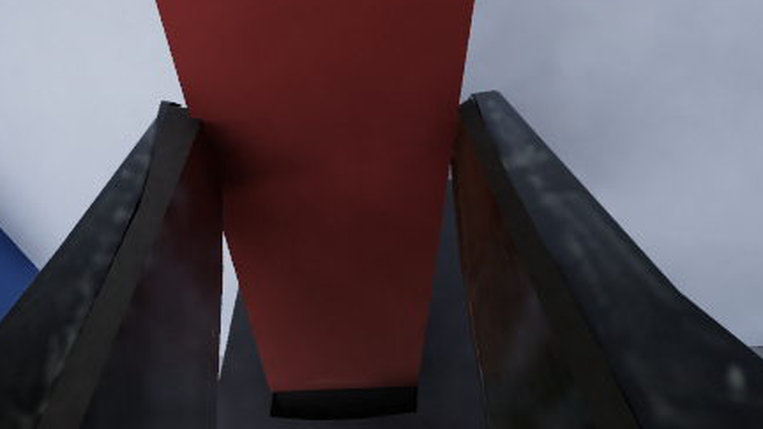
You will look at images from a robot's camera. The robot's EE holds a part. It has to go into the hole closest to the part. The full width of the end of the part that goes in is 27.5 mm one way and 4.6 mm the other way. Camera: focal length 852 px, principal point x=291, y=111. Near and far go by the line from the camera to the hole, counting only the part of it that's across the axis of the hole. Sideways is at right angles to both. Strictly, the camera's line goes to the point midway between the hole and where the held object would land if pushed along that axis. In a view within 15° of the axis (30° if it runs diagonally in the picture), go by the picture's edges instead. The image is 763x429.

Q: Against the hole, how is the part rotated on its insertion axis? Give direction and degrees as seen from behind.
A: Anticlockwise 6°

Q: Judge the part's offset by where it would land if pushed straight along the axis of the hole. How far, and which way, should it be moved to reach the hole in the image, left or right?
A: 2.2 mm left

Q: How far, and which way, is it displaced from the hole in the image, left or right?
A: 2.2 mm right

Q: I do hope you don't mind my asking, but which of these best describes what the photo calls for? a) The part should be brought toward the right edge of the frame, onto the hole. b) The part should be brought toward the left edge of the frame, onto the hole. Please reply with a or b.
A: b

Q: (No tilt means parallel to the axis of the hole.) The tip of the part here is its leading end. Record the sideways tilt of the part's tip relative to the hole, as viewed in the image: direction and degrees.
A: Left, 7°

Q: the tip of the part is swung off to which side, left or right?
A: left

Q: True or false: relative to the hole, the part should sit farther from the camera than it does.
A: True

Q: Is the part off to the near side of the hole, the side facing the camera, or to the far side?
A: near

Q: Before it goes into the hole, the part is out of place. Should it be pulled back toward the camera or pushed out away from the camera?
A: Pushed out

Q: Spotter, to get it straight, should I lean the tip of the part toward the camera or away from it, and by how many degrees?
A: Toward the camera, 17°

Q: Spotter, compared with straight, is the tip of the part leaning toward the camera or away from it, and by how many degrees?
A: Away from the camera, 17°
